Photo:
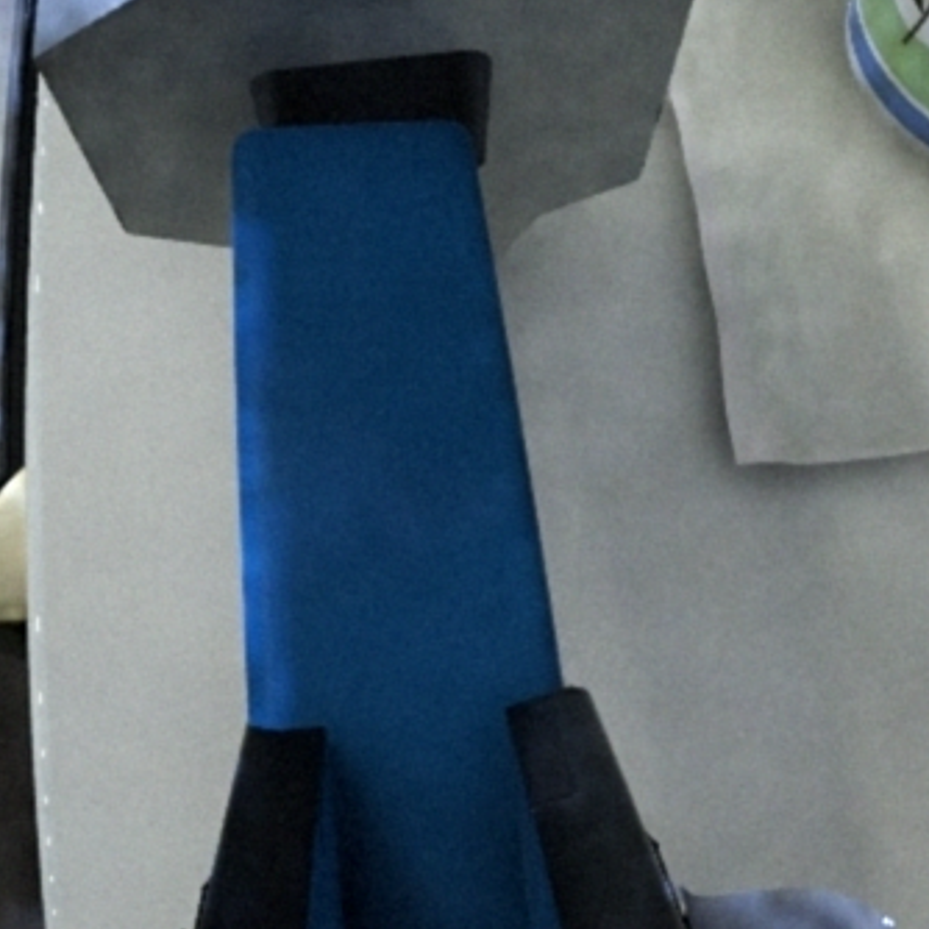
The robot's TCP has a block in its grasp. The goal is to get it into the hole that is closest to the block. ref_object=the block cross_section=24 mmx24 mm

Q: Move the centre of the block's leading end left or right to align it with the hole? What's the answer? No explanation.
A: Right

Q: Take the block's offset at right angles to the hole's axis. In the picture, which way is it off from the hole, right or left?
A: left

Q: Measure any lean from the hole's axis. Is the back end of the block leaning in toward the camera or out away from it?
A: toward

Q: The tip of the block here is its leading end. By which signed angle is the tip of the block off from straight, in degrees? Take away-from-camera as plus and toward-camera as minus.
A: +9.6°

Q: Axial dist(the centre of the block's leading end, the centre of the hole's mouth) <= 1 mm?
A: No

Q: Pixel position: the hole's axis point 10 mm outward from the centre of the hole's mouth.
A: (384, 204)

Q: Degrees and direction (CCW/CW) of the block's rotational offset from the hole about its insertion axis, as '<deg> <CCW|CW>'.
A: 5.9 CW

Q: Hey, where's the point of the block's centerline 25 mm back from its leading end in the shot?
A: (368, 396)

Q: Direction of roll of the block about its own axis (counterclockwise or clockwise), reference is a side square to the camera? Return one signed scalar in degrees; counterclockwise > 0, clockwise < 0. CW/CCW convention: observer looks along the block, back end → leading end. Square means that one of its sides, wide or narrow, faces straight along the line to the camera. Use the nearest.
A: -4.3

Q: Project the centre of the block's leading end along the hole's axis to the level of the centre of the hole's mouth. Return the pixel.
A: (343, 127)

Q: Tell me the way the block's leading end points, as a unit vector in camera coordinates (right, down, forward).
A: [-0.09, -0.82, 0.56]

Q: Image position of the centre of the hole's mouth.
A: (375, 125)

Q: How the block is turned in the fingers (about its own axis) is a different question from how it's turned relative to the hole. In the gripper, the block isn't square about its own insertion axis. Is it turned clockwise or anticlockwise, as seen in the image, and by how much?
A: clockwise, 5.8°

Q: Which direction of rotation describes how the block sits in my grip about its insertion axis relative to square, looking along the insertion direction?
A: Clockwise

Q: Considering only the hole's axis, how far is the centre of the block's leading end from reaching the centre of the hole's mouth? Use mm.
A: 8.1 mm

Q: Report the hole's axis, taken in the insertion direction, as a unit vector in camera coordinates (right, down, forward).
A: [-0.10, -0.90, 0.42]

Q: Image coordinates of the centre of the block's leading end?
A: (349, 190)

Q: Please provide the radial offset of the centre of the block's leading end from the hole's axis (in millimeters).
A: 3.6
